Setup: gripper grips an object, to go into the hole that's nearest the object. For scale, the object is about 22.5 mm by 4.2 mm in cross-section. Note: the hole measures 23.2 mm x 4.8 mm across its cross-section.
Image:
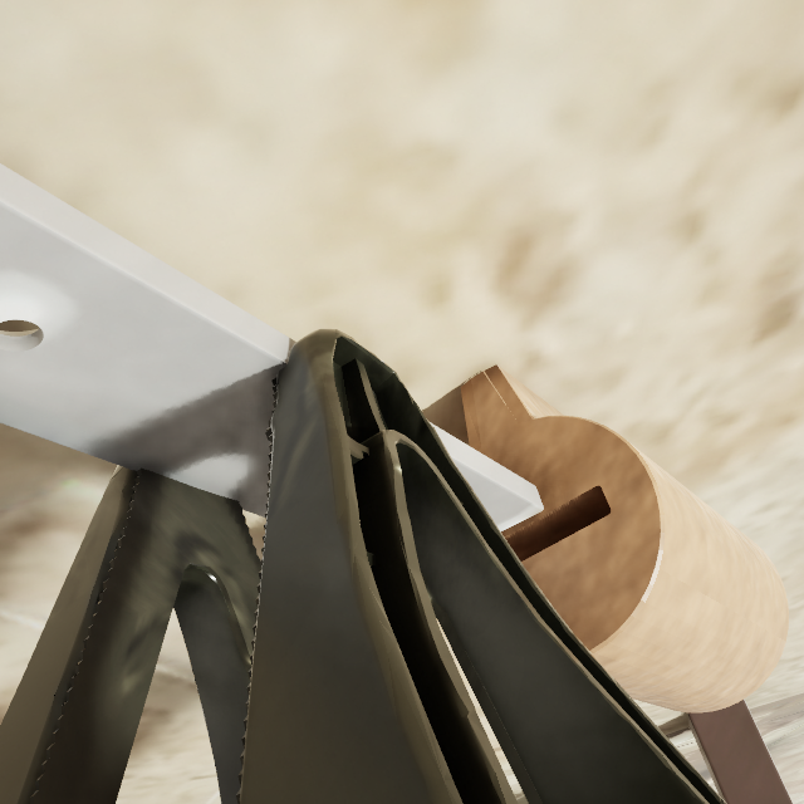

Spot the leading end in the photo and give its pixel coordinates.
[476, 530]
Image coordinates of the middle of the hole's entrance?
[538, 535]
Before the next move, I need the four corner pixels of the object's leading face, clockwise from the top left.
[411, 549], [537, 485], [546, 510], [418, 574]
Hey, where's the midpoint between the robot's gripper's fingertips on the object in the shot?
[253, 415]
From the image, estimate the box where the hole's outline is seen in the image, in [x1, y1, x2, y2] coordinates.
[470, 484, 612, 584]
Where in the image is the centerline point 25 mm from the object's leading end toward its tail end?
[382, 486]
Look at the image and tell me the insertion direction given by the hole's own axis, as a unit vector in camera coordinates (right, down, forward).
[0.57, 0.34, 0.75]
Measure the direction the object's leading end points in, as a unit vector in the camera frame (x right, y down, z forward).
[0.54, 0.33, 0.77]
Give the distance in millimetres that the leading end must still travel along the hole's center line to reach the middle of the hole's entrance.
4.7 mm
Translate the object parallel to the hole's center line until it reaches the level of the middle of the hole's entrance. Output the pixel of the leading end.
[492, 538]
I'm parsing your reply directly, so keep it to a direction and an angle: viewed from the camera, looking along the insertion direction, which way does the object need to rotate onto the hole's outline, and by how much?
counterclockwise 2.2°
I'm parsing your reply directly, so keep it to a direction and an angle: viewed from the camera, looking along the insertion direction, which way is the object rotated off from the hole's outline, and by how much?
clockwise 2.2°
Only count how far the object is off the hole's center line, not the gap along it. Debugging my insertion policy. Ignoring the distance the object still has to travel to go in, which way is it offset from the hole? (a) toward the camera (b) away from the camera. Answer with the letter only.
b
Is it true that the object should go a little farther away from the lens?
No
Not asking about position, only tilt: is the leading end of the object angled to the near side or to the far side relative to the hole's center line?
Far side
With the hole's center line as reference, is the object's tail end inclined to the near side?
Yes
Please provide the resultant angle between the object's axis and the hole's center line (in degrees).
2.5
